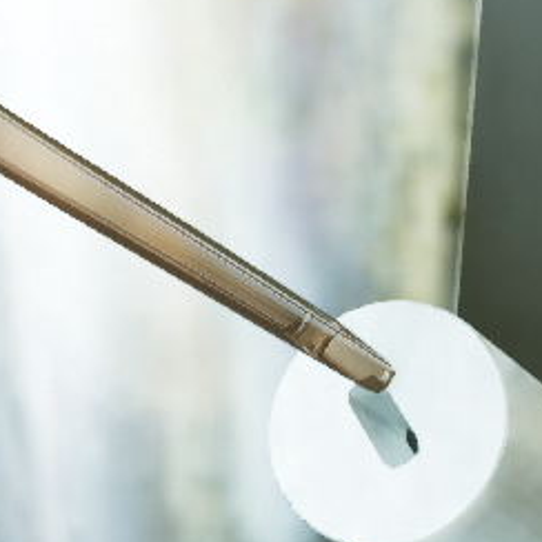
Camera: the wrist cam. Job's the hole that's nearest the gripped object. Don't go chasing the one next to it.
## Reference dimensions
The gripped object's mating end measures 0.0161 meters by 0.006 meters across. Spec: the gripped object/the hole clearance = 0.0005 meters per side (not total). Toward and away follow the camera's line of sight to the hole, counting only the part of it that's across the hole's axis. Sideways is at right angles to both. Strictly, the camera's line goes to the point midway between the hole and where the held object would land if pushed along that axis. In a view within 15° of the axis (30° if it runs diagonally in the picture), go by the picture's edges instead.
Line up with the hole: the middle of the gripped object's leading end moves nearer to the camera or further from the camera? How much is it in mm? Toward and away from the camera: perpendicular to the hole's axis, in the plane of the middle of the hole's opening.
Nearer, 9.0 mm
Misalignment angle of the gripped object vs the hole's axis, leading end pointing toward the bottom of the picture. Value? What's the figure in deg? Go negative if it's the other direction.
-1
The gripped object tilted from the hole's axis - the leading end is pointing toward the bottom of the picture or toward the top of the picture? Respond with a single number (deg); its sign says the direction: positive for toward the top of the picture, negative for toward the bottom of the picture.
1
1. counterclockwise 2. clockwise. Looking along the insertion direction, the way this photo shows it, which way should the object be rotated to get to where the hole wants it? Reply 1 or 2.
2
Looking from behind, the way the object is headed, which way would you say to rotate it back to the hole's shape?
Clockwise.
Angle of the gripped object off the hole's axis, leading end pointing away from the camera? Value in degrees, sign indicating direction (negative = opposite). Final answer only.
7
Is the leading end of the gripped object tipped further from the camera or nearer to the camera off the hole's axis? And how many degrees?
Further, 7°
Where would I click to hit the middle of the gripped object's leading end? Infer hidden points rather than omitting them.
[357, 358]
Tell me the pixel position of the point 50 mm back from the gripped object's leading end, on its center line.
[232, 281]
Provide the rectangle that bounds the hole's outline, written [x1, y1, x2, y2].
[347, 376, 418, 467]
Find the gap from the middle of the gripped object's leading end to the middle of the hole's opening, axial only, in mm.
2.4 mm
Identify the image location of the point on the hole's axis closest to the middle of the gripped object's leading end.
[376, 416]
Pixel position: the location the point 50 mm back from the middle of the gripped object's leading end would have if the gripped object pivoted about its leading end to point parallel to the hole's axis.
[207, 253]
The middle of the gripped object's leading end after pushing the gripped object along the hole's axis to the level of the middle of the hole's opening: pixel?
[363, 363]
